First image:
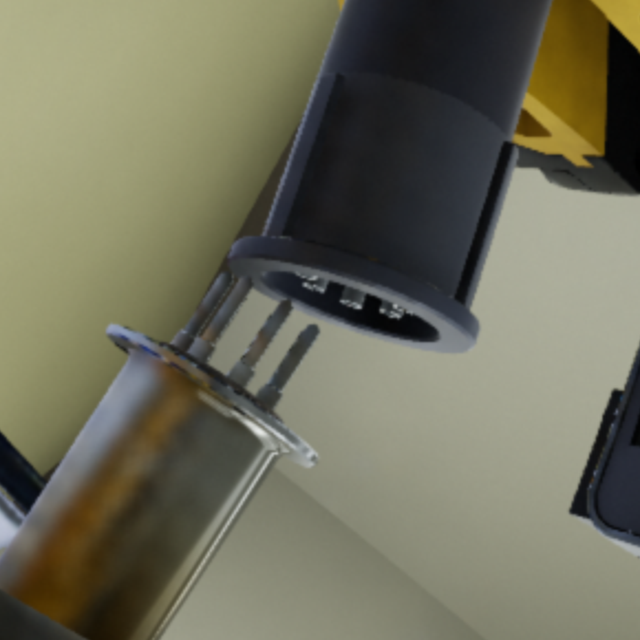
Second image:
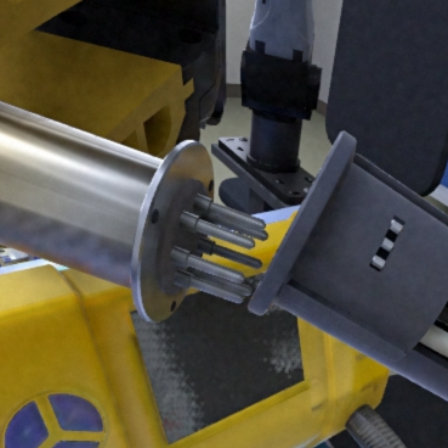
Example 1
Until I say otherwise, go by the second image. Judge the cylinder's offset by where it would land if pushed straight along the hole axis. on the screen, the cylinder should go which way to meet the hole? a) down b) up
b
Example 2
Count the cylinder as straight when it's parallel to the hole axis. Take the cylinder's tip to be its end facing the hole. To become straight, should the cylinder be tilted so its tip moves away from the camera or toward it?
It should be tilted so its tip moves away from the camera.
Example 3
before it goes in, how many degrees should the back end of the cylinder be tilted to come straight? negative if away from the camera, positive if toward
+8°
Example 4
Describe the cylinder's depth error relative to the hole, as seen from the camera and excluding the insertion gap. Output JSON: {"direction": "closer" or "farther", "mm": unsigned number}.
{"direction": "farther", "mm": 2.6}
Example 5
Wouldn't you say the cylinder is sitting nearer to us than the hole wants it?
No
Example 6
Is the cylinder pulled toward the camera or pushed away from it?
pushed
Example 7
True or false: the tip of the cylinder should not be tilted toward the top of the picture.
True
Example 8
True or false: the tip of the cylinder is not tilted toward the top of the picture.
False
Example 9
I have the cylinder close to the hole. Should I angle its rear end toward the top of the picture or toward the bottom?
Top
